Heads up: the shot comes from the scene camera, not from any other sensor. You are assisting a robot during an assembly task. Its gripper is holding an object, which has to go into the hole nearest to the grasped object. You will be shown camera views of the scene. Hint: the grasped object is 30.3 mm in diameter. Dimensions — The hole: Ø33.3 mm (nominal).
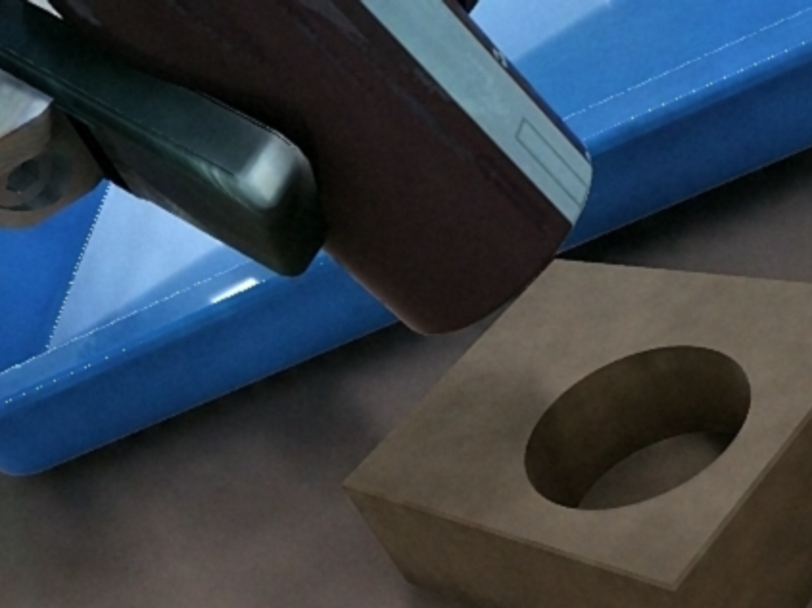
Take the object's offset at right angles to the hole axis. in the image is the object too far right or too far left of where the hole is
too far left
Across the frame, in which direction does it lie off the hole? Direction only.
left
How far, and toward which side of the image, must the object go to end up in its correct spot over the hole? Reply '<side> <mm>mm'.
right 5.5mm
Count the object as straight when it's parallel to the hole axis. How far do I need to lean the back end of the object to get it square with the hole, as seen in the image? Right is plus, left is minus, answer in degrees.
17°
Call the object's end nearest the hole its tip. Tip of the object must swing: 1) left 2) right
1
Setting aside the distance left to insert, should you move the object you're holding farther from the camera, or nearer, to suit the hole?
Farther
